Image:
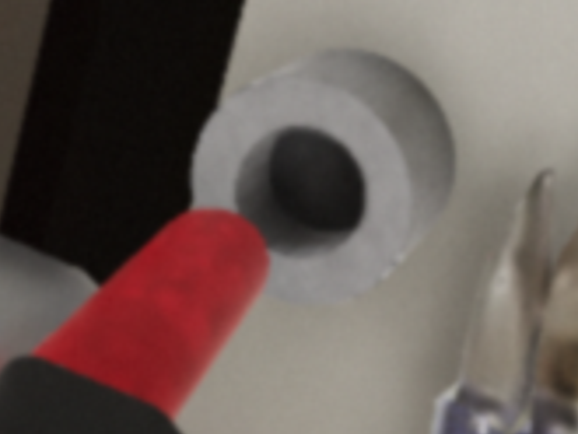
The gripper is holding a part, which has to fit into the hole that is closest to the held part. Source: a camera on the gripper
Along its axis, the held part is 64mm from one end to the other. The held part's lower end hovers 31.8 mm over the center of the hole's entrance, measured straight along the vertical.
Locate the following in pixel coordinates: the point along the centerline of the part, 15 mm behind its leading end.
(163, 318)
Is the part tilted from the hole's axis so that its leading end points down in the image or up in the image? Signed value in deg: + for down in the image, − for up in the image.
-4
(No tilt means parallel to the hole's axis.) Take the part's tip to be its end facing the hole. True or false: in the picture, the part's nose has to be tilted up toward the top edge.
False
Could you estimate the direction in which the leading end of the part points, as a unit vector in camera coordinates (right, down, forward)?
[0.25, -0.24, 0.94]
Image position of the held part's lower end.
(212, 262)
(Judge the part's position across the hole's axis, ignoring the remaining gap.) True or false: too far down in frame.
False
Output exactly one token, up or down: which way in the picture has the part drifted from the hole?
up
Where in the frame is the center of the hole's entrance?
(298, 193)
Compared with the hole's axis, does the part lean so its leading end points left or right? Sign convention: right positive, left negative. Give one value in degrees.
-5
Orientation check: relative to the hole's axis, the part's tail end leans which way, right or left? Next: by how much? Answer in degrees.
5° right
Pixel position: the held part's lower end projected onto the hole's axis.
(197, 267)
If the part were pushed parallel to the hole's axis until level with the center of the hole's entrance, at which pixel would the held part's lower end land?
(311, 188)
